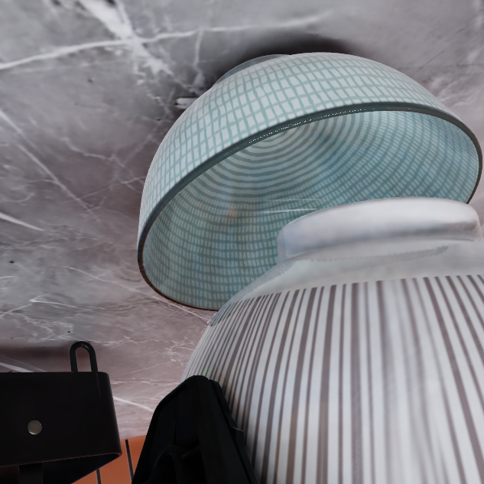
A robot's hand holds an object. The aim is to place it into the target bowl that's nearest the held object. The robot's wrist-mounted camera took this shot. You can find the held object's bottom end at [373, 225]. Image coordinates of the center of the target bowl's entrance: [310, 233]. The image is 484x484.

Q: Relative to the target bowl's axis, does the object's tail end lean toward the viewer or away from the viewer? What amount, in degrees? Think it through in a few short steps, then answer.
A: If it were straight, the object would be seen about 65° from end-on
It's seen about 76° from end-on
Its tail end leans 76 - 65 = 11° away from the viewer, so its leading end points toward the viewer
=> 11° away
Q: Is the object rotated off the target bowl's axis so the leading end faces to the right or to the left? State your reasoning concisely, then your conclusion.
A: Leading end at [373, 225]
50 mm back along its center line: [396, 426]
If it were straight, that would be at [458, 415]
The difference has a component of 60.6 px to the left
At about 4.48 px/mm, that's 60.6 / 4.48 = 13.5 mm
Its tail end leans asin(13.5 / 50) = 16° that way, so its leading end points to the right
=> right
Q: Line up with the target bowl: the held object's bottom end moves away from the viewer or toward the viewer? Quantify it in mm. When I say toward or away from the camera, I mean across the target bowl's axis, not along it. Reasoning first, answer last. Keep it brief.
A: Leading end at [373, 225], target bowl at [310, 233]
Gap along the axis ≈ 19.3 mm
Pushed straight in, it lands at [347, 167]
Its miss has a component of 46.3 px toward the viewer
Scale that way ≈ 1.62 px/mm
Offset = 46.3 / 1.62 = 28.6 mm
=> 28.6 mm away
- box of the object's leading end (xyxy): [277, 194, 476, 246]
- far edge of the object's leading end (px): [380, 243]
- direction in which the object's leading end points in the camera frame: [-0.06, -0.97, 0.22]
